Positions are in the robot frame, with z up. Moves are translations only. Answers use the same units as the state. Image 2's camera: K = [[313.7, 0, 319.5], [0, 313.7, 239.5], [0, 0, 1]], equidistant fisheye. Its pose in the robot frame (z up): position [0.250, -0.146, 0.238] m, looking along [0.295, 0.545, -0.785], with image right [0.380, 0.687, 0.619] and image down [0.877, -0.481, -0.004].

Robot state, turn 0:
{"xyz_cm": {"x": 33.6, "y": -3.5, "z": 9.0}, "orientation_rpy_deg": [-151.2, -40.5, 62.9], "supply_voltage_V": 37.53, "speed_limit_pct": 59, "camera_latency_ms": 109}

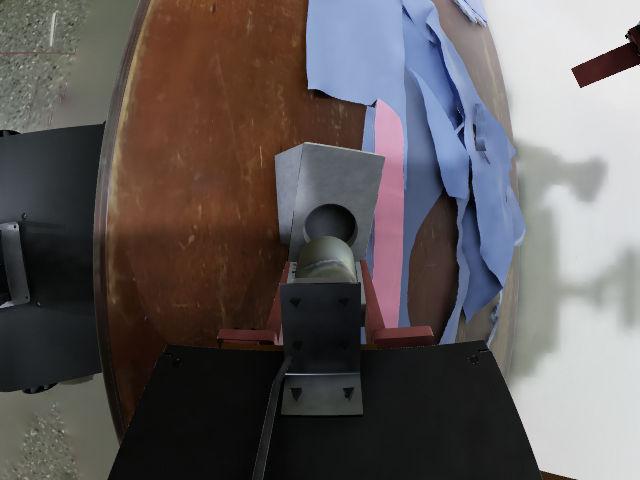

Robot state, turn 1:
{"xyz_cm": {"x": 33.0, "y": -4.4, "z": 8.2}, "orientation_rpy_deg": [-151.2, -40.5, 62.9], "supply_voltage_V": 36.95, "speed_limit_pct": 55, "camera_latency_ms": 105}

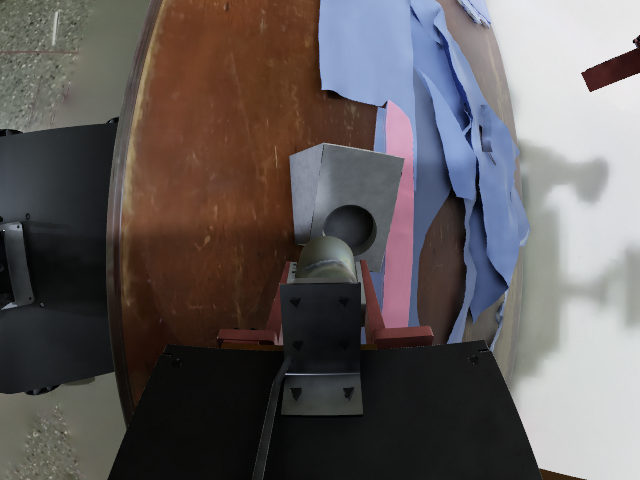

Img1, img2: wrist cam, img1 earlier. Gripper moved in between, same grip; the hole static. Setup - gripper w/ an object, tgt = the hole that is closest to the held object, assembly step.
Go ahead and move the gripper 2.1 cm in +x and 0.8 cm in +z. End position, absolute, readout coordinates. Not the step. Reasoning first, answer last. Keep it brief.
Now at {"x": 33.0, "y": -4.4, "z": 8.2}
Move by {"x": 2.1, "y": 0.0, "z": 0.8}
x: 33.0 + 2.1 = 35.1
y: -4.4 + 0.0 = -4.4
z: 8.2 + 0.8 = 9.0
Answer: {"x": 35.1, "y": -4.4, "z": 9.0}
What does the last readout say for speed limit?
55%
